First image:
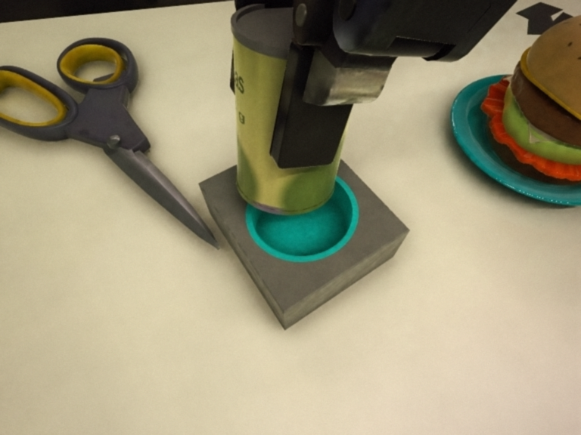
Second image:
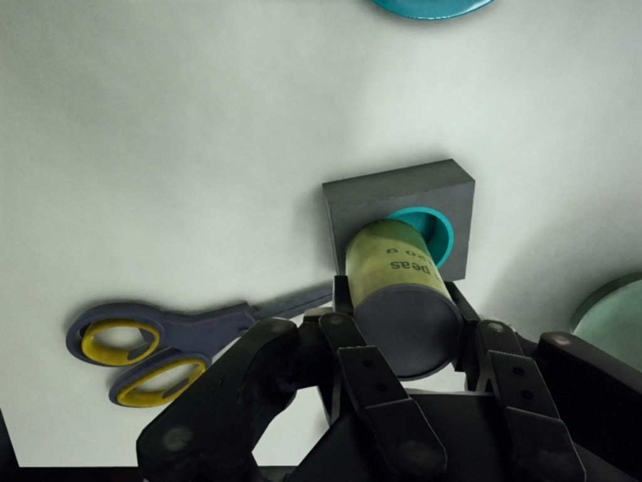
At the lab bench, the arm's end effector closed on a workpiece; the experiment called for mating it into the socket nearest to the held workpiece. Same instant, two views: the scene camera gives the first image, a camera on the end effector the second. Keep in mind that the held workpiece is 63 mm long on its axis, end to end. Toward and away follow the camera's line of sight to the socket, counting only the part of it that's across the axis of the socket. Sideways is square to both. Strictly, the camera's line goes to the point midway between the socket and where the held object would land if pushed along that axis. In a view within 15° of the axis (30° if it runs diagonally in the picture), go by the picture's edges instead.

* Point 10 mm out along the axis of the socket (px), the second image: [415, 259]
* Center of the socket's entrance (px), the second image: [409, 248]
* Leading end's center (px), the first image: [286, 180]
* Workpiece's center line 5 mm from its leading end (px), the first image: [286, 171]
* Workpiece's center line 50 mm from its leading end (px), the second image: [401, 317]
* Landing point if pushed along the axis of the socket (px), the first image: [286, 187]

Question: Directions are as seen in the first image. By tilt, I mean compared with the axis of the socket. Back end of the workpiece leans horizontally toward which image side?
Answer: Right
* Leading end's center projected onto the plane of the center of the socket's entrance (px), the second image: [383, 251]
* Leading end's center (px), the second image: [385, 257]

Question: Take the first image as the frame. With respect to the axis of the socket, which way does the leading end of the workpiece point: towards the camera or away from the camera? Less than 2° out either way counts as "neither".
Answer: Towards

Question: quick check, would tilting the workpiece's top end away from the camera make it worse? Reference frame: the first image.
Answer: yes
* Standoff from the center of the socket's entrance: 5 mm
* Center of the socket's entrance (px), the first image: [301, 210]

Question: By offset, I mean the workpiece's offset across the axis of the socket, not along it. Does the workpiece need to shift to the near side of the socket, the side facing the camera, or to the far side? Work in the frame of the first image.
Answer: near

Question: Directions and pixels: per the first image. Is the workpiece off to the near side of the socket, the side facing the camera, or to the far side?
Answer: far
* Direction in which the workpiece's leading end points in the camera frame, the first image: [-0.08, 0.68, 0.73]

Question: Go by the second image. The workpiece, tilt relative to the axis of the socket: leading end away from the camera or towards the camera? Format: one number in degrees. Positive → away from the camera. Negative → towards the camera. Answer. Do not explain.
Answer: 13

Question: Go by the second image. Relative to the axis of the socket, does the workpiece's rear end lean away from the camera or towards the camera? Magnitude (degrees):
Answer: Towards, 13°
